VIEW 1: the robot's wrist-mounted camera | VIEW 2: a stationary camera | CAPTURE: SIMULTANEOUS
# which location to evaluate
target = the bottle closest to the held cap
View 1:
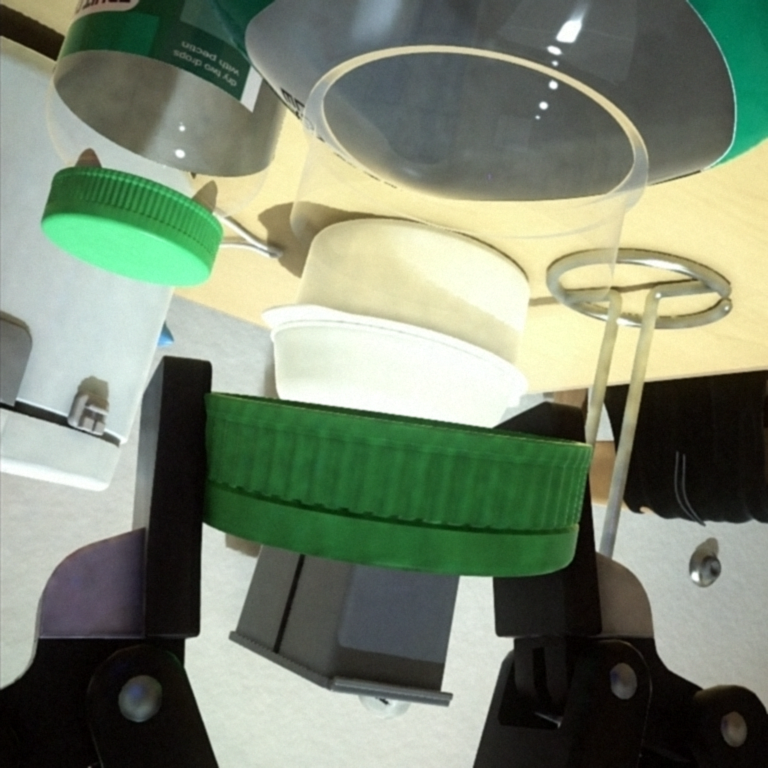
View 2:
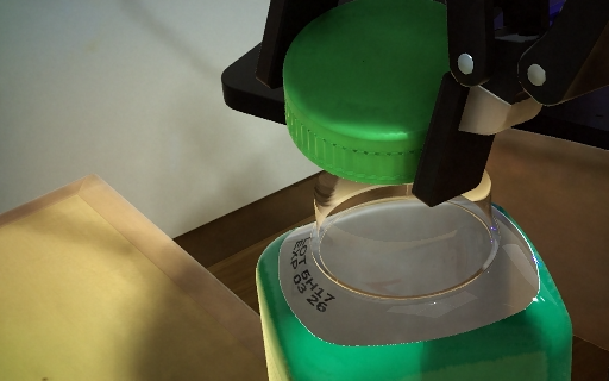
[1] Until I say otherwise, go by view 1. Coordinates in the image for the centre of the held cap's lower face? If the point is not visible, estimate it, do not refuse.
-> (395, 417)

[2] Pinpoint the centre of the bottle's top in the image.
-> (468, 167)

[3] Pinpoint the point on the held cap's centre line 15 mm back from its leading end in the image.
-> (381, 514)

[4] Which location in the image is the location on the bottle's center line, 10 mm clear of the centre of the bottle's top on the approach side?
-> (456, 223)

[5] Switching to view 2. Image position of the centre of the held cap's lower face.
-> (390, 108)

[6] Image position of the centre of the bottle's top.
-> (404, 233)

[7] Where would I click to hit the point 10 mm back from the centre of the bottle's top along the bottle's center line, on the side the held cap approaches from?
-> (403, 206)

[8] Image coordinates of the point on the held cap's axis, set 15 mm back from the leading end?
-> (389, 68)

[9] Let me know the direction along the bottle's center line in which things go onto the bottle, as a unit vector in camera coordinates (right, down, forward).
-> [0.08, 0.82, 0.57]

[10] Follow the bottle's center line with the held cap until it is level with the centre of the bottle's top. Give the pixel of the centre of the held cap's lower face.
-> (397, 231)

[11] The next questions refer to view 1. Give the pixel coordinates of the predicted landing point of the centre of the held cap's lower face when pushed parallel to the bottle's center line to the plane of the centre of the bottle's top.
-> (453, 163)

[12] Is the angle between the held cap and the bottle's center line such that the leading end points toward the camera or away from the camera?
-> Toward

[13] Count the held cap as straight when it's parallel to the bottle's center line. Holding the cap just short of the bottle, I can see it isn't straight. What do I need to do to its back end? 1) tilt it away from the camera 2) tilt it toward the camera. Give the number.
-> 2

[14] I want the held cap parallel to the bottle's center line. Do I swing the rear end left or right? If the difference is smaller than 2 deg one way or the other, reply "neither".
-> Left

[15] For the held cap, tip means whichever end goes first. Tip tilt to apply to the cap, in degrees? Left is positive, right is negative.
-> -5°

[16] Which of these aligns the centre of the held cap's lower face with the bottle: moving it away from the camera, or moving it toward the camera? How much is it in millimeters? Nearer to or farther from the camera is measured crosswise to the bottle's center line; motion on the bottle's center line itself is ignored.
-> Away, 0.3 mm

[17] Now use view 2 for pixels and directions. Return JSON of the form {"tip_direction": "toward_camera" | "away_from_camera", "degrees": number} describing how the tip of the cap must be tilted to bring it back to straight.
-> {"tip_direction": "toward_camera", "degrees": 12}

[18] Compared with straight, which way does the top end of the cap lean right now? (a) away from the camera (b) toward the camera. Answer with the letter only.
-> b

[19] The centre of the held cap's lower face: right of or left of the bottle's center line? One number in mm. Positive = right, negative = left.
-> -2.2

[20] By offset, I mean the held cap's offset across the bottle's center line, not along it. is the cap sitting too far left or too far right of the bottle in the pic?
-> too far left
